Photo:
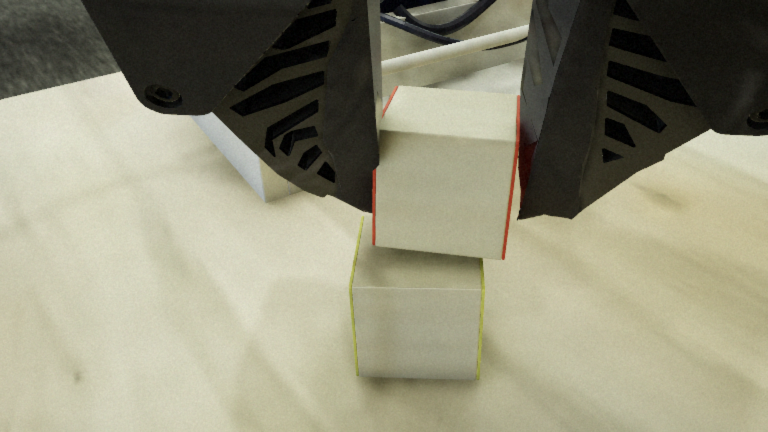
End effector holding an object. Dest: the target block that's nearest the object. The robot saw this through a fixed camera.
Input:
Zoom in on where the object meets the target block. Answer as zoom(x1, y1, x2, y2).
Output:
zoom(210, 40, 550, 380)
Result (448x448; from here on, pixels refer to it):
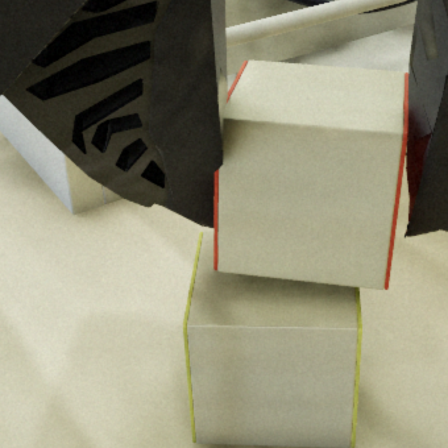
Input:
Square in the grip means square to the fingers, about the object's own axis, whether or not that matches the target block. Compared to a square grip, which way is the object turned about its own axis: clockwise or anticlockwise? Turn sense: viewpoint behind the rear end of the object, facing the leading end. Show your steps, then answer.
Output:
Across its leading end, its midline runs from (228, 231) to (390, 248)
Square in the fingers, that would run from (227, 236) to (389, 244)
So it's rolled about 6° clockwise
So: Clockwise
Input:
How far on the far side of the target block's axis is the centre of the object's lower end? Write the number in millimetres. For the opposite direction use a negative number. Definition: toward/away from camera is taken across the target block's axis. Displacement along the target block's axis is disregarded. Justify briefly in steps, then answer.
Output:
Leading end at (308, 240), target block at (274, 275)
Gap along the axis ≈ 2.6 mm
Pushed straight on, it lands at (307, 251)
Its miss has a component of 23.7 px further from the camera
Scale that way ≈ 3.17 px/mm
Offset = 23.7 / 3.17 = 7.5 mm
So: +7.5
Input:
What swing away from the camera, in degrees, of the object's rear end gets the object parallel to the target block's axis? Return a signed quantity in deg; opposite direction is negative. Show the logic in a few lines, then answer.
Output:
If it were straight, the object would be seen about 56° from end-on
It's seen about 60° from end-on
Its rear end leans 60 - 56 = 4° further from the camera, so its leading end points nearer to the camera
So: -4
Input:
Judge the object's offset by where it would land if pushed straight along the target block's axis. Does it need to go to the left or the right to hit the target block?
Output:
left
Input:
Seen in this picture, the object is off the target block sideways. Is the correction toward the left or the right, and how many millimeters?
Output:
Toward the left, 6.1 mm
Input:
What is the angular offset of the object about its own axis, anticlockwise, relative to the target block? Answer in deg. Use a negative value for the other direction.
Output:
-6
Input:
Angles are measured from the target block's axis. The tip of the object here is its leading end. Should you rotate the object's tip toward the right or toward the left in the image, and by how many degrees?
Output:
Toward the right, 3°
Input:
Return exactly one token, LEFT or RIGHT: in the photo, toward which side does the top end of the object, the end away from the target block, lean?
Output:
RIGHT
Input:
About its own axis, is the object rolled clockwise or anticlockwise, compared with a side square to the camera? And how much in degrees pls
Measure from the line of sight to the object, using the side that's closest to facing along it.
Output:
4° clockwise
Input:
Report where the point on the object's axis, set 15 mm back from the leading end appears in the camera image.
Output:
(313, 167)
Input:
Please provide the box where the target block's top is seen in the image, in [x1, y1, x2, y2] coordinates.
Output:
[181, 229, 363, 328]
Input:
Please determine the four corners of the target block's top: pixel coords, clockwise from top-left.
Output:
(199, 229), (355, 231), (363, 328), (181, 325)
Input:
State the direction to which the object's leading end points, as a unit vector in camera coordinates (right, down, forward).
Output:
[-0.02, 0.87, 0.50]
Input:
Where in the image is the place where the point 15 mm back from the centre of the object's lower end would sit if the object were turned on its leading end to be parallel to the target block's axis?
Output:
(309, 169)
